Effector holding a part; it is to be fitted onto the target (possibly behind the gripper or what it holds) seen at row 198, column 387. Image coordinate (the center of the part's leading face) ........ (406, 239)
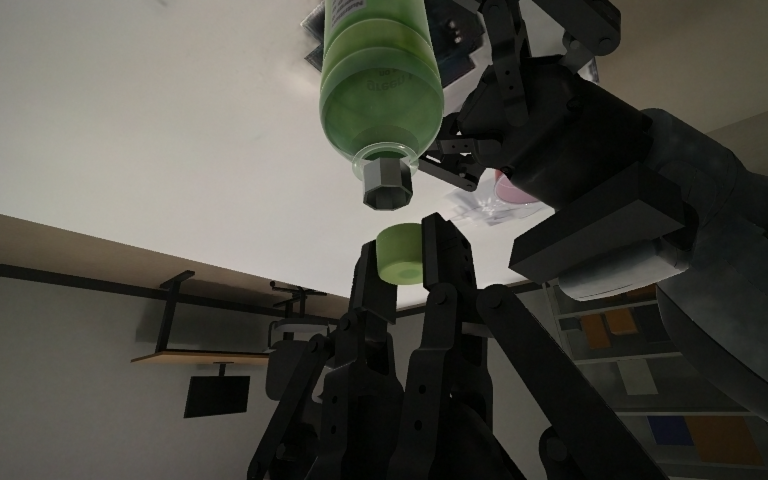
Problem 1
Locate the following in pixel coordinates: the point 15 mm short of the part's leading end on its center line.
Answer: (409, 268)
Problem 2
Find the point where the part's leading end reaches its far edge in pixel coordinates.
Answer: (406, 253)
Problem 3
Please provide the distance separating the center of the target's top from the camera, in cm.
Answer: 15.0 cm
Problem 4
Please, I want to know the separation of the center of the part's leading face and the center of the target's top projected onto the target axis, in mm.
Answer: 16.3 mm
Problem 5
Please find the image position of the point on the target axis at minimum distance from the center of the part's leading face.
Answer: (389, 229)
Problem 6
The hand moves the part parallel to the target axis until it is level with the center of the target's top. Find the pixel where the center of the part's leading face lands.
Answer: (403, 209)
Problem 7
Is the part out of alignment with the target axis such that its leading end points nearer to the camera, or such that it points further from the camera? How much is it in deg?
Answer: further, 5 degrees
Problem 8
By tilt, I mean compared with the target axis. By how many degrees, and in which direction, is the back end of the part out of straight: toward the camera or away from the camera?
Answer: 5°, toward the camera
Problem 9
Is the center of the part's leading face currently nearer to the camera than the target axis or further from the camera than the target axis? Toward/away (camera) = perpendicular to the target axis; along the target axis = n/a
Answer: further
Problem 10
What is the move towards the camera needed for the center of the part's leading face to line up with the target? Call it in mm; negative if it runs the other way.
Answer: 11.6
